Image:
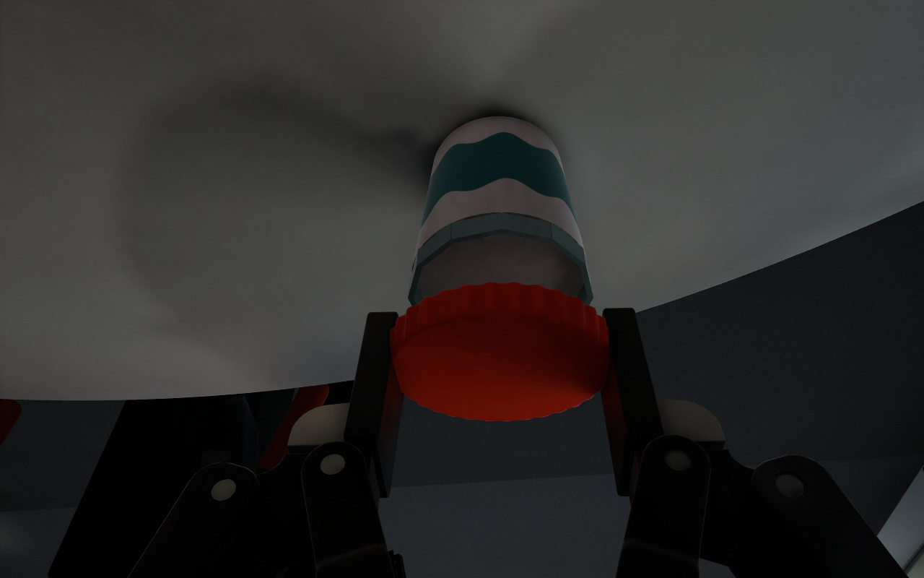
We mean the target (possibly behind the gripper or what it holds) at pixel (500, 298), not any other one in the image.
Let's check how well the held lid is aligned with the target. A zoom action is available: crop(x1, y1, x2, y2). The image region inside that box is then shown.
crop(370, 170, 680, 480)
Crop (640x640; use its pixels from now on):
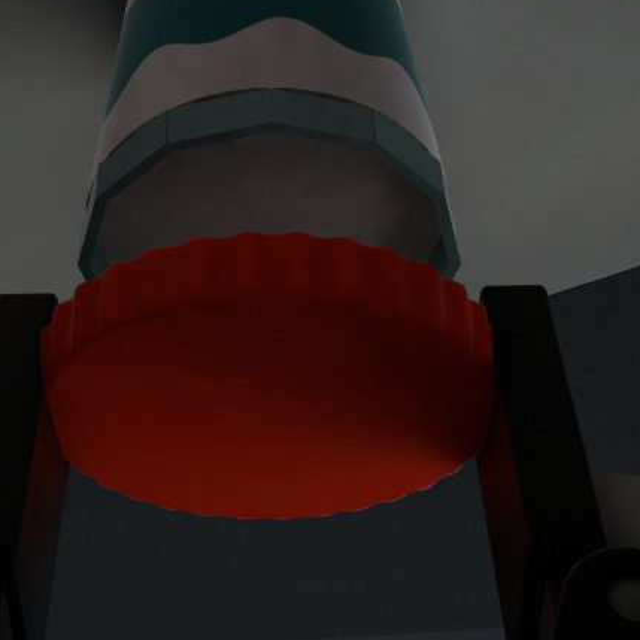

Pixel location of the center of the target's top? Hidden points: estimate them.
(268, 264)

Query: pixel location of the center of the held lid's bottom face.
(266, 362)

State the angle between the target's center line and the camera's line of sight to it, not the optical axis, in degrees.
48

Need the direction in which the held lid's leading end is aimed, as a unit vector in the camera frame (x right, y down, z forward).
[0.02, -0.81, 0.58]

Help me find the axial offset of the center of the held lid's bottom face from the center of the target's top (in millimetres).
14.7

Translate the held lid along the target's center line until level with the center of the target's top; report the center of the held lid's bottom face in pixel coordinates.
(264, 266)

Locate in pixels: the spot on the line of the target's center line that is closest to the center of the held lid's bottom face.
(271, 360)

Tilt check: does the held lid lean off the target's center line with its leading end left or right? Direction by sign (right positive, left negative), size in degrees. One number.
0

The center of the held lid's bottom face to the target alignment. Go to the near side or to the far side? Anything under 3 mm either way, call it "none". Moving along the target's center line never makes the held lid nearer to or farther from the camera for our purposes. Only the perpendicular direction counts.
none

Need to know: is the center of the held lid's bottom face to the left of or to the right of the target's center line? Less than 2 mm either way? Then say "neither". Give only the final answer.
neither

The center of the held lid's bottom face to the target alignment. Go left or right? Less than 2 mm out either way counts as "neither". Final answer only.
neither

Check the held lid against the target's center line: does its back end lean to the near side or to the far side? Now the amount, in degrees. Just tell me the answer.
7° to the far side

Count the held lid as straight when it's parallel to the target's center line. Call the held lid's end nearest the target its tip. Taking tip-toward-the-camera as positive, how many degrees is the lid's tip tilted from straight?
7 degrees
